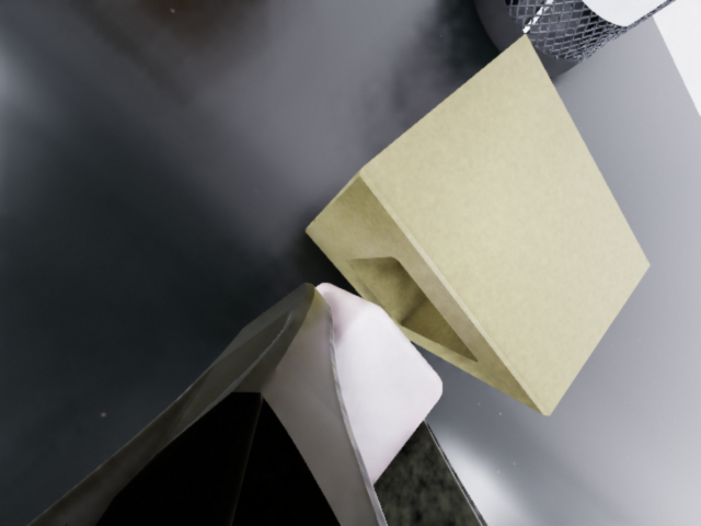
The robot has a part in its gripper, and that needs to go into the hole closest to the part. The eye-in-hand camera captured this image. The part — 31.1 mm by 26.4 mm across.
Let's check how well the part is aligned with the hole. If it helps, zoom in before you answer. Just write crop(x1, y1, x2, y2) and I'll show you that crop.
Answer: crop(290, 180, 550, 440)
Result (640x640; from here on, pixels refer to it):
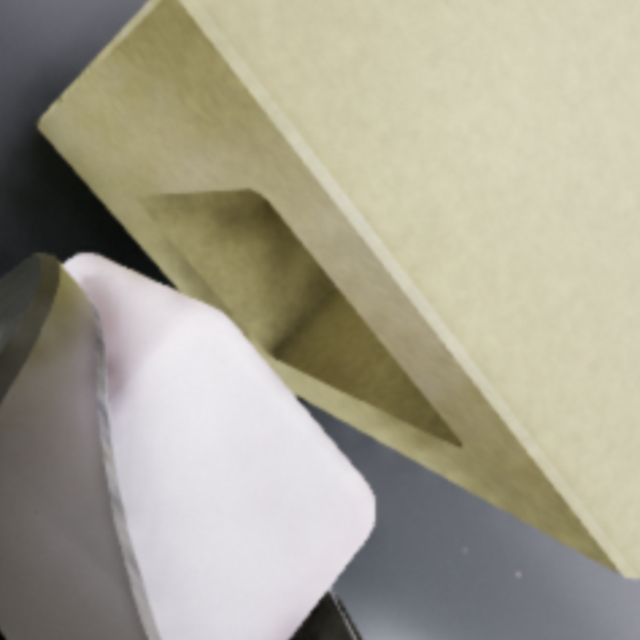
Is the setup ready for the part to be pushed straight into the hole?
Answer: No. Twist the part 6° anticlockwise, as seen from its back end. Then guide it straight in.
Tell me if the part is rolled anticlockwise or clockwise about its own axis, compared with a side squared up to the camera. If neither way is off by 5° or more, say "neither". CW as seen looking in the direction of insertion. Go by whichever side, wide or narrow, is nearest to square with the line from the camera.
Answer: Clockwise
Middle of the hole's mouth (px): [266, 297]
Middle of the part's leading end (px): [214, 352]
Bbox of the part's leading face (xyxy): [88, 242, 393, 508]
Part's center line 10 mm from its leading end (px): [143, 429]
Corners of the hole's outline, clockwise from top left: [132, 196], [258, 188], [470, 453], [270, 357]
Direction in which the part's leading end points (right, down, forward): [0.70, -0.67, 0.24]
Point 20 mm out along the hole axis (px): [124, 444]
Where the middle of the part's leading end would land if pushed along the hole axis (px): [266, 298]
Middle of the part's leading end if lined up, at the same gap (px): [213, 351]
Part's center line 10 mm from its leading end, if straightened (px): [142, 427]
